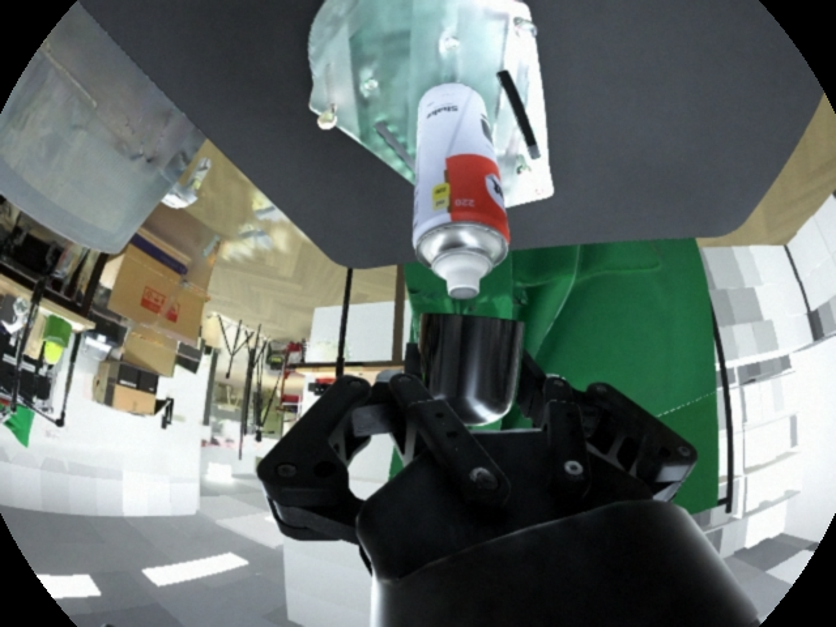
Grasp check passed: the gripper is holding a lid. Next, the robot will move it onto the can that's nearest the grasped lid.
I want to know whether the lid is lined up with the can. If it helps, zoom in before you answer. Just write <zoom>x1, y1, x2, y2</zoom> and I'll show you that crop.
<zoom>360, 270, 560, 470</zoom>
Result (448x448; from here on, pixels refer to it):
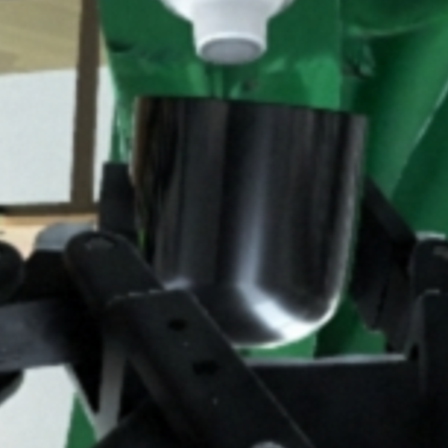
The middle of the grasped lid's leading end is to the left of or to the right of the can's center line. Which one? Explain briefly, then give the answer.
Leading end at (252, 108), can at (230, 52)
Gap along the axis ≈ 10.9 mm
Pushed straight on, it lands at (250, 63)
Its miss has a component of 19.3 px right
Scale that way ≈ 4.39 px/mm
Offset = 19.3 / 4.39 = 4.4 mm
Answer: right
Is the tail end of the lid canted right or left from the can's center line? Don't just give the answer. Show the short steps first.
Leading end at (252, 108)
50 mm back along its center line: (229, 325)
If it were straight, that would be at (257, 333)
The difference has a component of 28.2 px left
At about 4.56 px/mm, that's 28.2 / 4.56 = 6.2 mm
Its tail end leans asin(6.2 / 50) = 7° that way, so its leading end points right
Answer: left
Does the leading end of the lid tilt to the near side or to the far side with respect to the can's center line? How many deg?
near side, 17°
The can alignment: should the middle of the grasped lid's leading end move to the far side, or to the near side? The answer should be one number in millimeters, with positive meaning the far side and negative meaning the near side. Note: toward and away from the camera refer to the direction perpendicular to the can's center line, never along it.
-6.9
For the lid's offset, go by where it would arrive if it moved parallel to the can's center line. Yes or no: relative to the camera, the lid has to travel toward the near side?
Yes
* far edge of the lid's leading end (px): (255, 113)
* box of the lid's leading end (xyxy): [134, 94, 369, 119]
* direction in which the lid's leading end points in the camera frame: [0.10, -0.99, 0.05]
